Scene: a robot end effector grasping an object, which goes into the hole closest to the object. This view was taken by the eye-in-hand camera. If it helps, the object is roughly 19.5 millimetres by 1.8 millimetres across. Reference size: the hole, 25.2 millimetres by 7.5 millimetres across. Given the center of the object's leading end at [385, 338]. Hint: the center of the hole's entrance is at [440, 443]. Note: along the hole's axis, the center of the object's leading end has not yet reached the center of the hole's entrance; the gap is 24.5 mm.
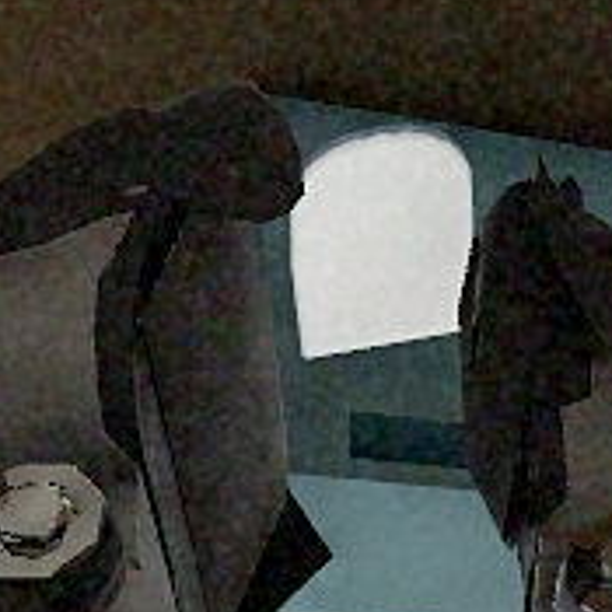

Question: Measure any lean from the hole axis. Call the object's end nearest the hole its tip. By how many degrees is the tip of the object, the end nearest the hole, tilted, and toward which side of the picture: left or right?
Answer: 10° to the right
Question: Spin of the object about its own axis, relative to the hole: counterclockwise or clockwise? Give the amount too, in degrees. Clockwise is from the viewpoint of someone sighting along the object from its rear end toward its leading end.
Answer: Counterclockwise, 11°
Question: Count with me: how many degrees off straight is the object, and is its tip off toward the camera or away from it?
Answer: 13 degrees, away from the camera.
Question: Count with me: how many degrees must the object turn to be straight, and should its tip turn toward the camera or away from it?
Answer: 13 degrees, toward the camera.
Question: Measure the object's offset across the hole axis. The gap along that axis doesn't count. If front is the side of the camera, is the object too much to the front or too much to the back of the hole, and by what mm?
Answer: Too much to the front, 7.8 mm.
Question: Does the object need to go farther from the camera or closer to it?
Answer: Farther from the camera, by 7.8 mm.
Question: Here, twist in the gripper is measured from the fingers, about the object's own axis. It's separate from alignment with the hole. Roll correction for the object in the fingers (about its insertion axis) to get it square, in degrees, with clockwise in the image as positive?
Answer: 12°
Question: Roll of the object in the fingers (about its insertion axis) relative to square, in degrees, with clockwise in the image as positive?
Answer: -12°
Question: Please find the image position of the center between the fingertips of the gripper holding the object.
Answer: [384, 237]
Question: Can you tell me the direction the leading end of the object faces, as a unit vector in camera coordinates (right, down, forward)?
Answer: [-0.02, 0.54, 0.84]
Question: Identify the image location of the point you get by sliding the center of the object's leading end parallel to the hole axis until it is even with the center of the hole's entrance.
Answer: [343, 454]
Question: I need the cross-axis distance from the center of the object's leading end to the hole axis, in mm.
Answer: 13.7 mm
